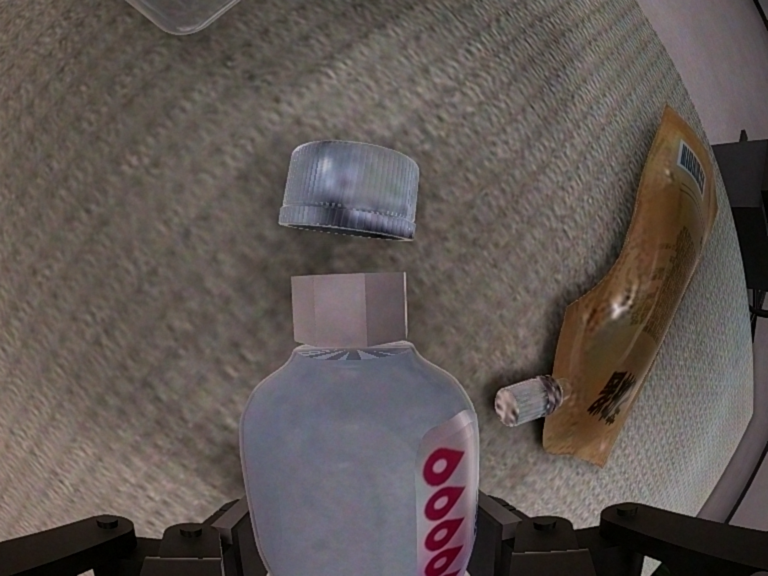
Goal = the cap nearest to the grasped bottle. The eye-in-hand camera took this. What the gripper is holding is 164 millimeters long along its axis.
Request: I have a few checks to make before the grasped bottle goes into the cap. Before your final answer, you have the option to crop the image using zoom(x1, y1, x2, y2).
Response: zoom(100, 156, 520, 576)
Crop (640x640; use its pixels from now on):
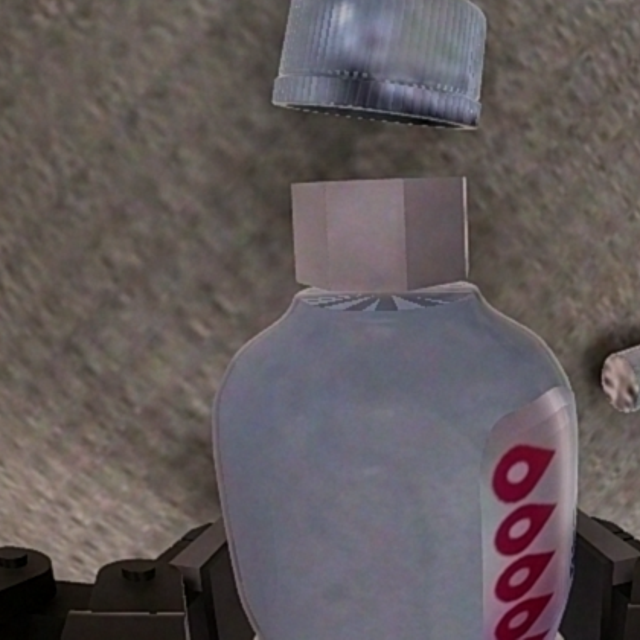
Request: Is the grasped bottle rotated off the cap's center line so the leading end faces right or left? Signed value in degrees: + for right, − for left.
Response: -9
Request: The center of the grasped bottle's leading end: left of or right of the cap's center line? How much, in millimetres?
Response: 2 mm right
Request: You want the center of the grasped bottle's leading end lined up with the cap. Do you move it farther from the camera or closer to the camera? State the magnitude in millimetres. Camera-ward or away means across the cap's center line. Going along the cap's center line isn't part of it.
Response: Can't tell exactly from this view: somewhere between 15 mm closer and 9 mm farther. I'd look again from closer, or from another side.
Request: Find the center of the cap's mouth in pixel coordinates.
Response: (374, 115)
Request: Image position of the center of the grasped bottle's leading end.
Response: (381, 179)
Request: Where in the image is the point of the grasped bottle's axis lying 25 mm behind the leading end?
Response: (388, 350)
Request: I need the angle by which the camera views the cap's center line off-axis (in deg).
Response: 88
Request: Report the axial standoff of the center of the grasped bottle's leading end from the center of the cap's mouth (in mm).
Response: 9
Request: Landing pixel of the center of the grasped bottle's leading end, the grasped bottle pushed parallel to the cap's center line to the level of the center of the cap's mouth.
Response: (389, 116)
